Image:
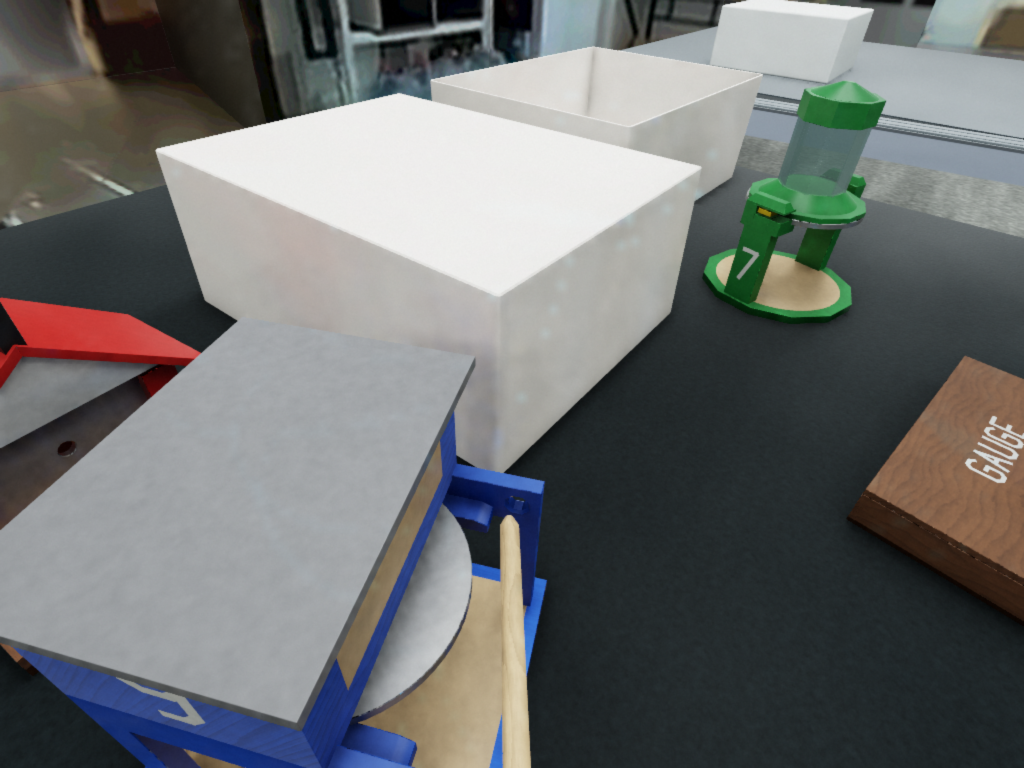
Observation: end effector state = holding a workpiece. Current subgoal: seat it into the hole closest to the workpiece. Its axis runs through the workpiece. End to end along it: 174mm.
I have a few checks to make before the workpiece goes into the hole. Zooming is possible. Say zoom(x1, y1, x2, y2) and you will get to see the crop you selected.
zoom(430, 430, 590, 590)
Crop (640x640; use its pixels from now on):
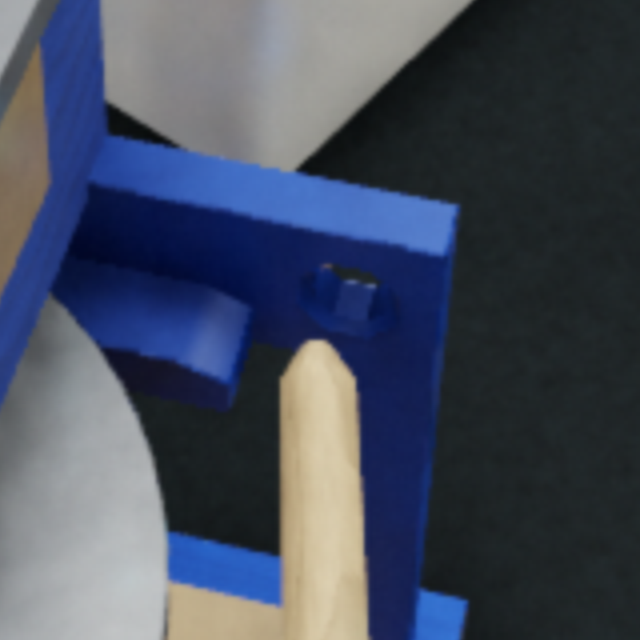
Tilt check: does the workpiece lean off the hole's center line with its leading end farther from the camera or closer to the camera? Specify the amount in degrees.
9 degrees farther
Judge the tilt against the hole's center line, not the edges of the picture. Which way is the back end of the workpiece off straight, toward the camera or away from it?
Toward the camera, by 9°.
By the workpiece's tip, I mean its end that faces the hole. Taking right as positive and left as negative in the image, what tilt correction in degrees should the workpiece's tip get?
13°
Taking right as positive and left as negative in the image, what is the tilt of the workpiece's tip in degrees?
-13°
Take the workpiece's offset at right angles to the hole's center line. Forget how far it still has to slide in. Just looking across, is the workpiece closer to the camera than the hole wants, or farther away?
closer
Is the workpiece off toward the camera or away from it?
toward
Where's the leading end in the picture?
x=316, y=349
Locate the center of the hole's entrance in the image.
x=348, y=300
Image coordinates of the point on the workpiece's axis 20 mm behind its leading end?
x=320, y=497
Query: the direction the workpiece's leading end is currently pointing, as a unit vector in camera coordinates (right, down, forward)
[-0.03, -0.54, 0.84]
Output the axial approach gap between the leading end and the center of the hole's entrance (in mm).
15
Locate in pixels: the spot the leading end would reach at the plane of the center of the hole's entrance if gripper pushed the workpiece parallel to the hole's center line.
x=347, y=244
